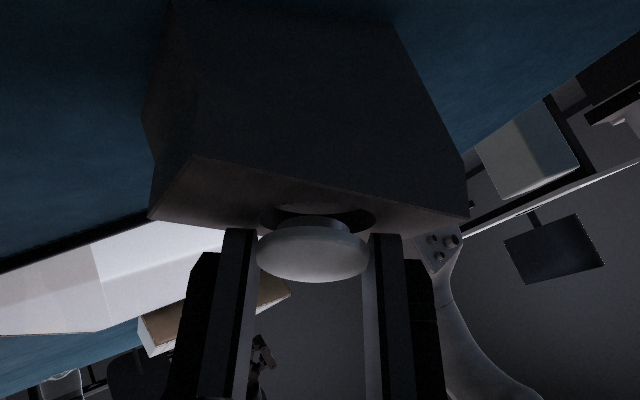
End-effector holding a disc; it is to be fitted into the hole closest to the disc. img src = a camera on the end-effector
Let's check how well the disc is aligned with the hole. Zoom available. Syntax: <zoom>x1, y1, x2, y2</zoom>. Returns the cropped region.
<zoom>190, 130, 410, 350</zoom>
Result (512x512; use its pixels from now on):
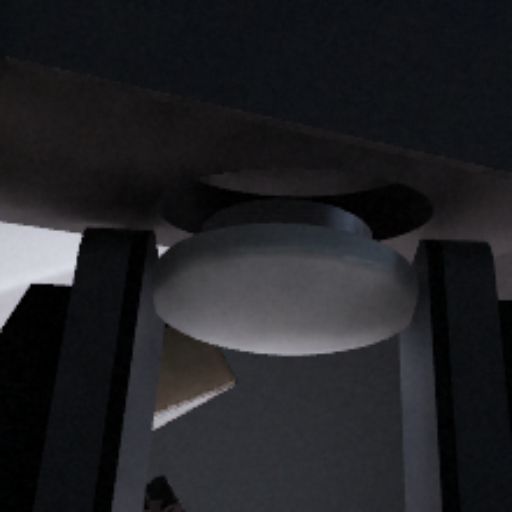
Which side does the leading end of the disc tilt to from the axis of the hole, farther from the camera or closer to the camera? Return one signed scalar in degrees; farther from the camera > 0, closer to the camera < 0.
10.6
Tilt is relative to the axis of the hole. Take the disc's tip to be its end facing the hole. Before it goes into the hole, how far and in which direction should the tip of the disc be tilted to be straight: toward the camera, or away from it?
10.6° toward the camera
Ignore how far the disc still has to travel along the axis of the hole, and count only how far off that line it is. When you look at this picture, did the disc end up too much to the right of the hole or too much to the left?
left
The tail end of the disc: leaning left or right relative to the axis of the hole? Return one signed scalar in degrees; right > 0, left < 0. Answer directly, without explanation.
-1.0
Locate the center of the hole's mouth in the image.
(295, 213)
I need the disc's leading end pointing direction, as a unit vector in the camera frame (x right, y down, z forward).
[0.03, -0.86, 0.50]
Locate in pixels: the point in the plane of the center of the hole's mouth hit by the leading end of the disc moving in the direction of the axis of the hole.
(287, 214)
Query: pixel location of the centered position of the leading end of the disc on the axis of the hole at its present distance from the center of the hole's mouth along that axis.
(294, 238)
